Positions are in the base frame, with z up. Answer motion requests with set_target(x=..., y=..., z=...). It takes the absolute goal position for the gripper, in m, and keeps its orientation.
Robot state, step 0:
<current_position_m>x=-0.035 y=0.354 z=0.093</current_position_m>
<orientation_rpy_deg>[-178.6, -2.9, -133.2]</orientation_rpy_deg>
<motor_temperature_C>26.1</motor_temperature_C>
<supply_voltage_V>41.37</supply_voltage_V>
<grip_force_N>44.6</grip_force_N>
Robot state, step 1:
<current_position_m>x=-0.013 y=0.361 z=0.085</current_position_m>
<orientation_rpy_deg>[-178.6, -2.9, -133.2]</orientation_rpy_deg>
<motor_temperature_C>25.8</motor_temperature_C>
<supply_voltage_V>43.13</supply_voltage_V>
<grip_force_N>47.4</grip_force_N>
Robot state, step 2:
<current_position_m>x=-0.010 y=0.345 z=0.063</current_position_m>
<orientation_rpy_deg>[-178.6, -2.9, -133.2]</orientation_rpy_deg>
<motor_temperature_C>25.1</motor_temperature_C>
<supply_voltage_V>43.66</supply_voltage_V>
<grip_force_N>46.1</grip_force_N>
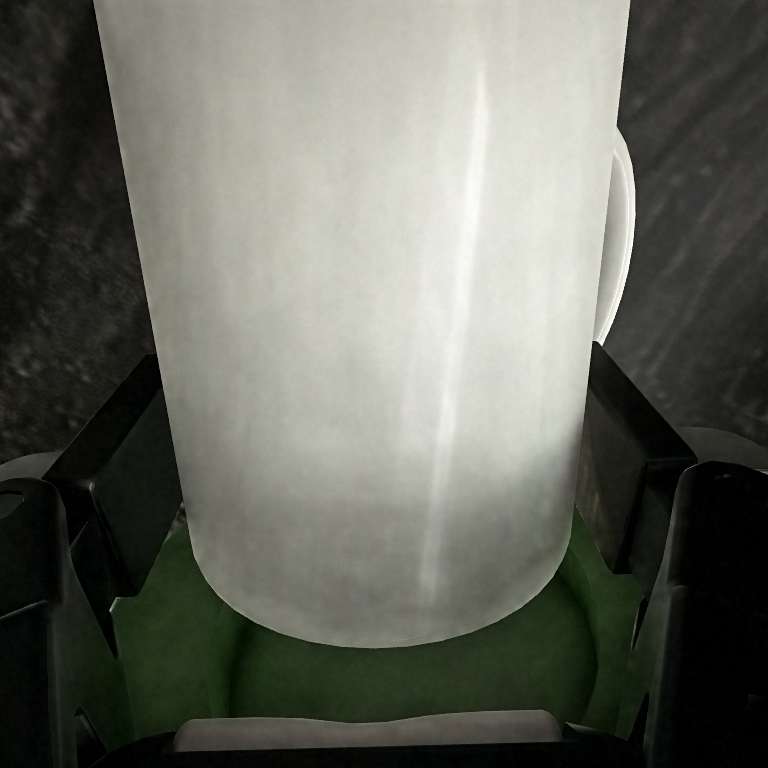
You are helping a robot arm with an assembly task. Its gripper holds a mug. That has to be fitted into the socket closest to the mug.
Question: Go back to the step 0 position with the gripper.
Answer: set_target(x=-0.035, y=0.354, z=0.093)

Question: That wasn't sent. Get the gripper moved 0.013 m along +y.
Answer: set_target(x=-0.010, y=0.358, z=0.063)
